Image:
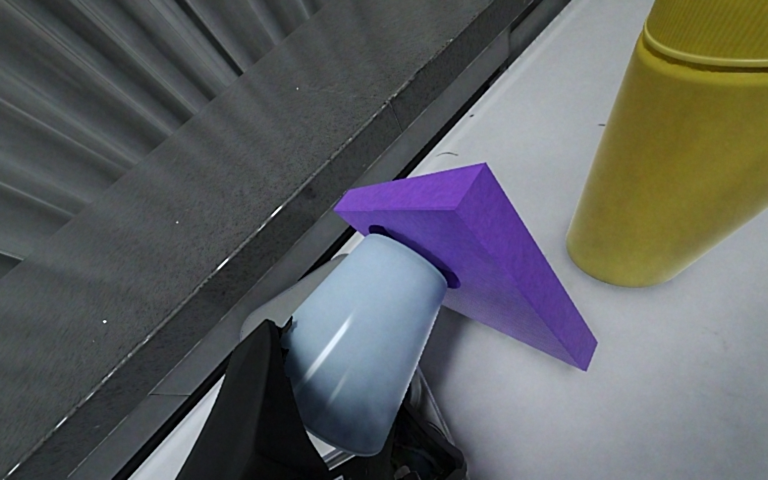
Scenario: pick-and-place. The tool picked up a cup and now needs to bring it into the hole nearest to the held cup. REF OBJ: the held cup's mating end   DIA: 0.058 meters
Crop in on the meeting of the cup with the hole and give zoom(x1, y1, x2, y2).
zoom(270, 170, 550, 450)
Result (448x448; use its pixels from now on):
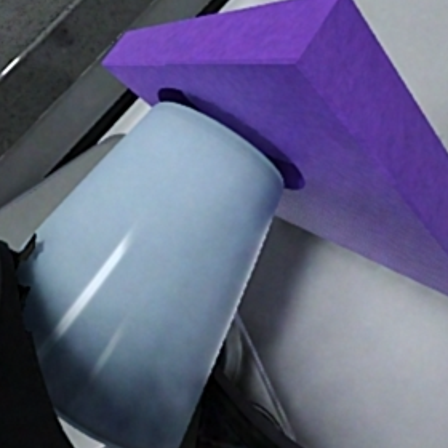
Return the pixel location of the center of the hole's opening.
(226, 141)
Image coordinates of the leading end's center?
(218, 145)
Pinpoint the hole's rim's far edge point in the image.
(217, 154)
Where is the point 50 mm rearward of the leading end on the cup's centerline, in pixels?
(139, 265)
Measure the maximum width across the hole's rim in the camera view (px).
174 px
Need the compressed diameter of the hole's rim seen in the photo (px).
42 px
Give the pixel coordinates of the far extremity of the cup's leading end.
(210, 157)
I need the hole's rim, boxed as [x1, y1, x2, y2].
[157, 87, 305, 190]
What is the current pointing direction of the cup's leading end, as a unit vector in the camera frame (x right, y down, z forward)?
[0.56, -0.79, 0.25]
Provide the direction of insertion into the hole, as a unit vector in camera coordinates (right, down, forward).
[0.56, -0.79, 0.23]
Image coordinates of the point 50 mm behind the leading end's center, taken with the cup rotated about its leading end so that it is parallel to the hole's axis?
(139, 264)
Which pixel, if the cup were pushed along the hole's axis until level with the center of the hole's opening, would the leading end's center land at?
(220, 142)
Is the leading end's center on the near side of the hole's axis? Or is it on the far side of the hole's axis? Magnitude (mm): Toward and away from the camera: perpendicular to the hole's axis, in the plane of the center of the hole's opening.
Hard to tell from this view: somewhere between 1 mm to the near side and 9 mm to the far side. A closer look or another angle would help.
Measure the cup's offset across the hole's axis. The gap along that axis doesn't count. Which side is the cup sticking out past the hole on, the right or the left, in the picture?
left
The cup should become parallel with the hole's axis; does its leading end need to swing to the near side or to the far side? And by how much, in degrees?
near side, 1°
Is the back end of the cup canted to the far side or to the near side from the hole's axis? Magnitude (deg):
near side, 1°
